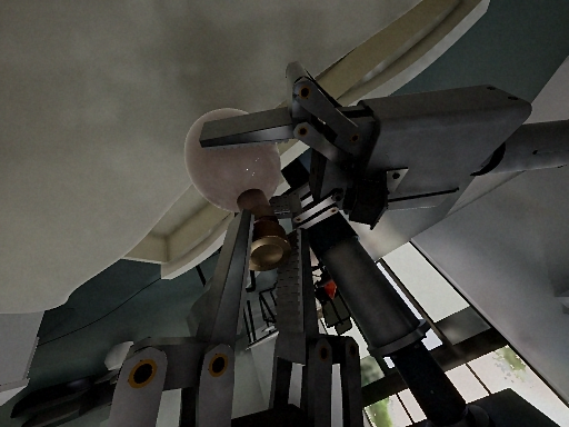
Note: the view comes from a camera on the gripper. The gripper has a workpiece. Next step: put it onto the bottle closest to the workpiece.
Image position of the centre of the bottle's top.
(263, 226)
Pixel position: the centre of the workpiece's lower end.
(263, 238)
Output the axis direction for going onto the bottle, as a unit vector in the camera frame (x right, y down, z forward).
[-0.40, -0.73, 0.56]
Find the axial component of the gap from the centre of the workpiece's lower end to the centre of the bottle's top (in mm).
9.3
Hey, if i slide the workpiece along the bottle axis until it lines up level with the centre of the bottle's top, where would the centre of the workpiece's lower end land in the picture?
(258, 227)
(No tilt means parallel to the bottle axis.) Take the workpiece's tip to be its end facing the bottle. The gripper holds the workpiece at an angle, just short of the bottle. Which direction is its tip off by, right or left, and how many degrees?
Right, 7 degrees
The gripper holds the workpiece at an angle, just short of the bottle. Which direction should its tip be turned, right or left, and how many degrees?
Left, 7 degrees
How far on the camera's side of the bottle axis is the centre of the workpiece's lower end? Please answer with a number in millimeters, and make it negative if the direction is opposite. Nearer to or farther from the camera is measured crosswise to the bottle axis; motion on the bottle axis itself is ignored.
2.0
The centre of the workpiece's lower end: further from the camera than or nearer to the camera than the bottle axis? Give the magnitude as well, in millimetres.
2.0 mm nearer
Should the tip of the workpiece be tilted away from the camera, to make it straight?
No
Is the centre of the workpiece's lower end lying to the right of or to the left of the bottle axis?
Left
